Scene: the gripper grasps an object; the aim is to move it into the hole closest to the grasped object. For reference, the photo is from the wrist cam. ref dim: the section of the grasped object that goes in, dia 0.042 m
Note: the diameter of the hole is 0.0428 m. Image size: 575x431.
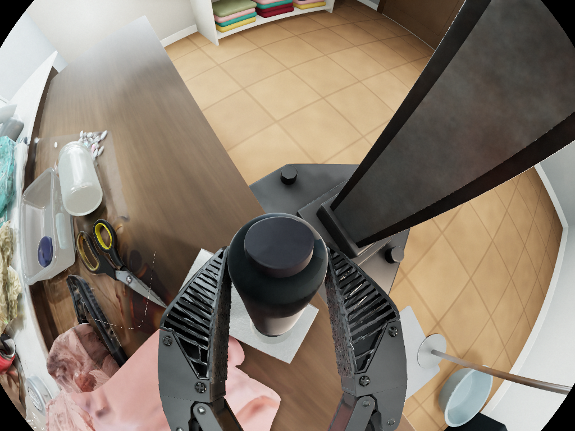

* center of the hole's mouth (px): [271, 323]
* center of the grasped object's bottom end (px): [273, 316]
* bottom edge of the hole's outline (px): [271, 344]
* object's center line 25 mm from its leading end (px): [274, 309]
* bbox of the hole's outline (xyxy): [249, 302, 293, 344]
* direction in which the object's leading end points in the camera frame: [-0.07, 0.64, 0.77]
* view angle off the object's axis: 14°
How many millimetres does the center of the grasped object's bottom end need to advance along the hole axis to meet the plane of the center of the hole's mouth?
Unclear from nearly end-on: probably 0 to 24 mm. A side view would settle it.
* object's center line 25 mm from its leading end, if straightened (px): [273, 321]
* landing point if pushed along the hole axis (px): [273, 315]
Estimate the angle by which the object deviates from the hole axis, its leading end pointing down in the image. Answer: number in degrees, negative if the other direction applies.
+24
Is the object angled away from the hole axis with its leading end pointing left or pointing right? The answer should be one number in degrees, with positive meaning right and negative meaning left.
-1
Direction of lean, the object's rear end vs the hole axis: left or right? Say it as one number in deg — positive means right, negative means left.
+1
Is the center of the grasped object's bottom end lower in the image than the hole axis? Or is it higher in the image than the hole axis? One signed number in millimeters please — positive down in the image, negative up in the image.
-8.9
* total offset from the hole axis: 9.1 mm
